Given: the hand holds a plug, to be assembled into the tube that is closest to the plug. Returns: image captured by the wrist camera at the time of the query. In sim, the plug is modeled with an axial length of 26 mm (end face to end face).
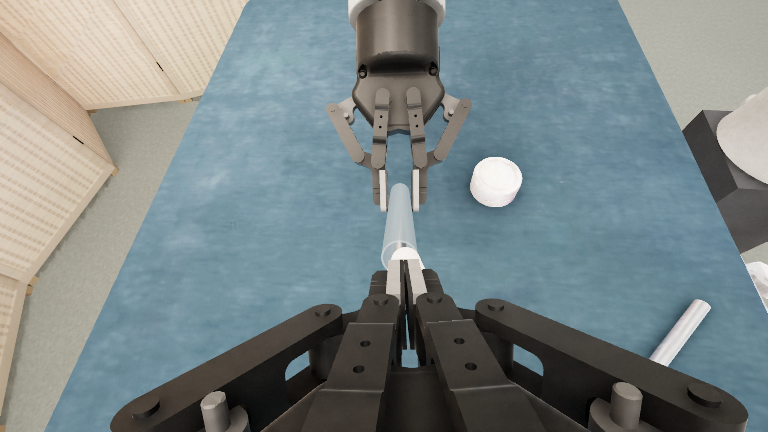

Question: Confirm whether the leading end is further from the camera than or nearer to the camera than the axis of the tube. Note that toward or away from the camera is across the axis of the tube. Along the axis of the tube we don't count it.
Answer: nearer
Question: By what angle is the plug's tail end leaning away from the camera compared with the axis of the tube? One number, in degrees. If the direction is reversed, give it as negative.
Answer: 2
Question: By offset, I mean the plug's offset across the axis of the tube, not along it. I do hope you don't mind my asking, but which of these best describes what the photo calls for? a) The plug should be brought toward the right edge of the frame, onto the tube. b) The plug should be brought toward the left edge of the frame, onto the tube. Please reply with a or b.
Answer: b
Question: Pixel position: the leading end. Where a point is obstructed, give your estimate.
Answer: (405, 259)
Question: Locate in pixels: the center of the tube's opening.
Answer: (399, 258)
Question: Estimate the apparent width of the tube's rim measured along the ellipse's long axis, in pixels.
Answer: 33 px
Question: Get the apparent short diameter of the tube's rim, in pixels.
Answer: 30 px
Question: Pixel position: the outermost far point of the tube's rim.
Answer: (400, 273)
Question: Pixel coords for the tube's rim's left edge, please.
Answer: (383, 258)
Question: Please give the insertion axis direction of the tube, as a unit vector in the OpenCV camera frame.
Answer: [0.04, -0.25, 0.97]
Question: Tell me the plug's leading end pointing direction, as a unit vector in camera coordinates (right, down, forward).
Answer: [0.04, -0.28, 0.96]
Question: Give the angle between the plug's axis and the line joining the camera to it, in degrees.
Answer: 24 deg
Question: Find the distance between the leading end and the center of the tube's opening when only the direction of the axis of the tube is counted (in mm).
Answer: 11 mm
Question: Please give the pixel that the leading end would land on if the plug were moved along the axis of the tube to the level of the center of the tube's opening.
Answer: (405, 252)
